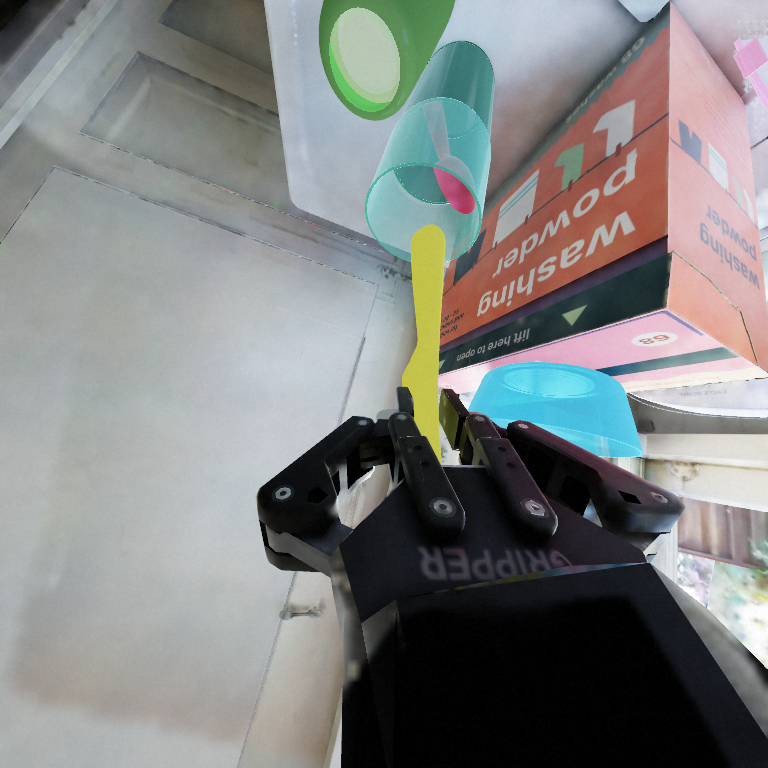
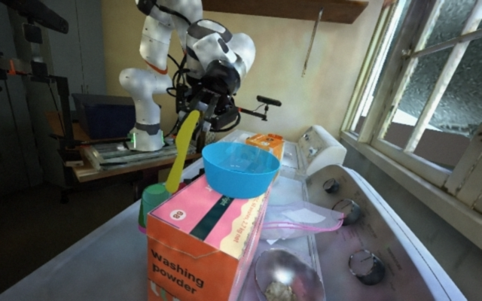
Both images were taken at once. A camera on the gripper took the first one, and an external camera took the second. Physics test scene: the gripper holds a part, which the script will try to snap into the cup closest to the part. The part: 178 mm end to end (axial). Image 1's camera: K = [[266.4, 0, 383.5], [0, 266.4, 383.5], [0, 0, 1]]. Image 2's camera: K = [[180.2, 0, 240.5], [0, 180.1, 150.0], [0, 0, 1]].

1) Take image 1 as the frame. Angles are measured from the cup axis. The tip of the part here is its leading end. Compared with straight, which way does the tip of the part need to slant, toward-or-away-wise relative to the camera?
Away from the camera
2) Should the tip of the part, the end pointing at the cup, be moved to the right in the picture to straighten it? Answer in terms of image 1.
Yes
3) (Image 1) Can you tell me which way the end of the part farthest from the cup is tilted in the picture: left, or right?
Right
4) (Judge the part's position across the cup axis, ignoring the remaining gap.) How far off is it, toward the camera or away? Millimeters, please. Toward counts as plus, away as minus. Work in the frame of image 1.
+2.6 mm
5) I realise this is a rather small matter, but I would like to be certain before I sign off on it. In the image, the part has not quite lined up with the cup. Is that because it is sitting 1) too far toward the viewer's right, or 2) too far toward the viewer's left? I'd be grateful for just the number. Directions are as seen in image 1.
1
